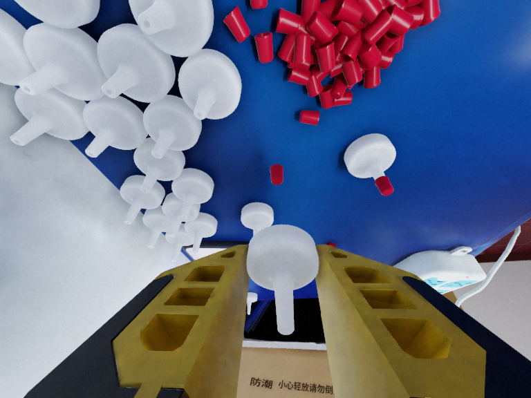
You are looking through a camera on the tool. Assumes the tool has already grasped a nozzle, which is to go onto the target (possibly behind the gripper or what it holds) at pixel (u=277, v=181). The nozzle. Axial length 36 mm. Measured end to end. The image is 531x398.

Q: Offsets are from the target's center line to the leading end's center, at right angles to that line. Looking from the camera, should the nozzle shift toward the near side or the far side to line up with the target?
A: Near side
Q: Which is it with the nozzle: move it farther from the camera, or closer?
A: Move it closer to the camera, 8.0 mm.
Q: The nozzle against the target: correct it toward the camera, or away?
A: toward the camera
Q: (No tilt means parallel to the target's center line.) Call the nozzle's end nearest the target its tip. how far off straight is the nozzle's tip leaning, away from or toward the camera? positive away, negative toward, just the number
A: +18.4°
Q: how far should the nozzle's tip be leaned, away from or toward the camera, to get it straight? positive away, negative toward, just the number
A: -18.4°
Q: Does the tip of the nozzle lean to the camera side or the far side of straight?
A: It leans to the far side, by 18.4°.
